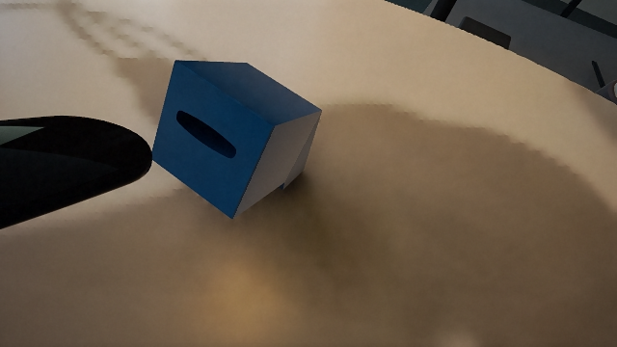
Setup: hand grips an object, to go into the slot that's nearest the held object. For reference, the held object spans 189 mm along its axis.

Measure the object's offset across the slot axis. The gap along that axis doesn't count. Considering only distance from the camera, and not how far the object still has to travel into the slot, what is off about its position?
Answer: It is too close to the camera
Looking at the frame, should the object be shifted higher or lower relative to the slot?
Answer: Lower
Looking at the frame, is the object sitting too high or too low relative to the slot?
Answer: Too high
